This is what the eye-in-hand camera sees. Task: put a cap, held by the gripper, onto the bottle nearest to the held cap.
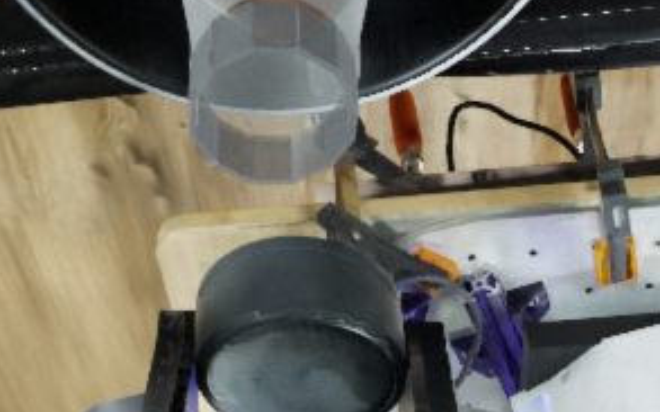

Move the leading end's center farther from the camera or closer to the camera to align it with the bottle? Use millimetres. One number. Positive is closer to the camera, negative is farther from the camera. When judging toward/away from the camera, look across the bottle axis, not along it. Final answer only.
20.0
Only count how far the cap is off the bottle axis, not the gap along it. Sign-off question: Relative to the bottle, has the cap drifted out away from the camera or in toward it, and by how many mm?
Out away from the camera, 20.0 mm
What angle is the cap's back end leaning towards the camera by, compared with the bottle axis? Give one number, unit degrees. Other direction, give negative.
-1
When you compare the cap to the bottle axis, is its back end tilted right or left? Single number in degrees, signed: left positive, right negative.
0
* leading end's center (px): [298, 305]
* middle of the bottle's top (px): [273, 120]
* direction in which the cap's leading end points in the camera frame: [-0.01, -0.76, 0.64]
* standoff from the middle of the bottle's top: 32.2 mm
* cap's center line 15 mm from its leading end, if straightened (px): [300, 365]
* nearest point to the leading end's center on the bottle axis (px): [273, 230]
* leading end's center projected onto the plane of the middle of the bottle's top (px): [296, 195]
